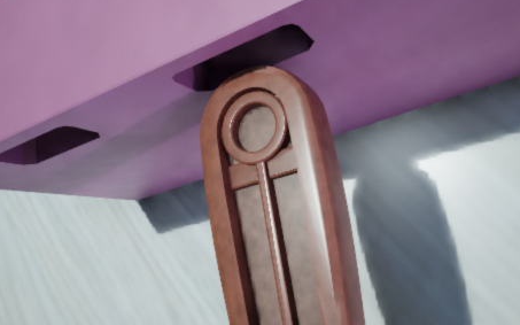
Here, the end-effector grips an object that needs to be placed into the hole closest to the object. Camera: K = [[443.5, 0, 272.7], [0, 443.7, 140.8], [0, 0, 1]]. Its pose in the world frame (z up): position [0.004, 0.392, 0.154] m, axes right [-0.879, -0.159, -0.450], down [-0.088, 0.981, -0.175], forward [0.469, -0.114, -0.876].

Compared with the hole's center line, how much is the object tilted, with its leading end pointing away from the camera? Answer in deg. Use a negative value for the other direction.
1
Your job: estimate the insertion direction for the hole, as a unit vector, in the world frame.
[0.39, -0.92, 0.00]
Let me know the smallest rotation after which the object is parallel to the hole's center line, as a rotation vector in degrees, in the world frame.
[-1, -1, 1]
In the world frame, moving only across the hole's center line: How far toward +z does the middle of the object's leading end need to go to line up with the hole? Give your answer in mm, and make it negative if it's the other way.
6.3
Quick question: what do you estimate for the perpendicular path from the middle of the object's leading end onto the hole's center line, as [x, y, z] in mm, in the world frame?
[-1.2, -0.5, 6.3]
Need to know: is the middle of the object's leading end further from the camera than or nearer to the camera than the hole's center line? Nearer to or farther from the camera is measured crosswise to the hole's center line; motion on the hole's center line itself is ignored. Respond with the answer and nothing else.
further
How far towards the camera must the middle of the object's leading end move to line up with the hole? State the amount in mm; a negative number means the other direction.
6.2
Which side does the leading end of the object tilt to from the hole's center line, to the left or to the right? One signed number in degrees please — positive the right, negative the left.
1
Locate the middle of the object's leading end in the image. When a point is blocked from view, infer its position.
[252, 74]
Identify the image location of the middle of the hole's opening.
[242, 61]
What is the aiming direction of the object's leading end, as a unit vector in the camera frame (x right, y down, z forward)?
[-0.17, -0.94, 0.30]
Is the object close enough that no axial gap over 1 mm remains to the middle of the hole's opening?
yes
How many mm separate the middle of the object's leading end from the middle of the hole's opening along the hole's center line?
0.2 mm
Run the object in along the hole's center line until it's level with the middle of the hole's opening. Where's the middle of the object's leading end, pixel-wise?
[252, 73]
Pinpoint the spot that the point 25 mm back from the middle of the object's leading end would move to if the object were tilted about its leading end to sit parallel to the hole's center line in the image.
[273, 179]
